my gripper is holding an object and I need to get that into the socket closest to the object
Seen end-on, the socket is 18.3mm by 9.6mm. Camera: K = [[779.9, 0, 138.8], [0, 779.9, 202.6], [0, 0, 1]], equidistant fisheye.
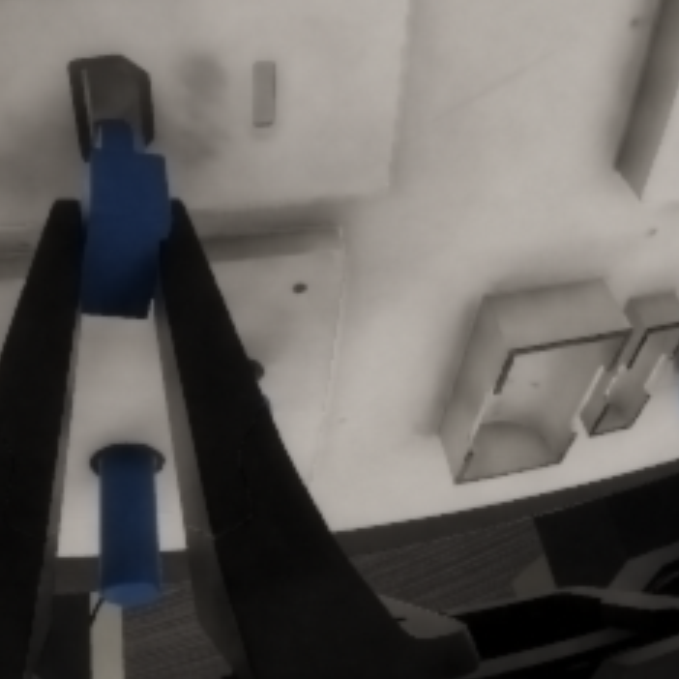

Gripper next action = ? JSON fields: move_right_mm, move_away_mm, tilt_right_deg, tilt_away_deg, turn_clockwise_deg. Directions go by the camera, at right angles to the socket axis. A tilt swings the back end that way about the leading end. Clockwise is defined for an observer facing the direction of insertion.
{"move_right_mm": -0.1, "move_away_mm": -5.9, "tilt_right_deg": -1, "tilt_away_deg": 0, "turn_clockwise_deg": -16}
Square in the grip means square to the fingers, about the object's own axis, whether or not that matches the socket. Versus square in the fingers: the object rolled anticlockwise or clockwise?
clockwise
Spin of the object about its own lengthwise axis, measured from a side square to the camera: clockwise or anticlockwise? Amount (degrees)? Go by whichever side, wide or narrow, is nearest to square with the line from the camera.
clockwise, 11 degrees
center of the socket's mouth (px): [113, 110]
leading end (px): [115, 164]
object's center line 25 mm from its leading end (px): [120, 260]
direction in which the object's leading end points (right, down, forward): [-0.05, -0.63, 0.78]
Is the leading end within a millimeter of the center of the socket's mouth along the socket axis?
no
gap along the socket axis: 8.6 mm
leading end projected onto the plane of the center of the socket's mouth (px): [114, 137]
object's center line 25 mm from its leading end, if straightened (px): [118, 260]
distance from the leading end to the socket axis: 5.9 mm
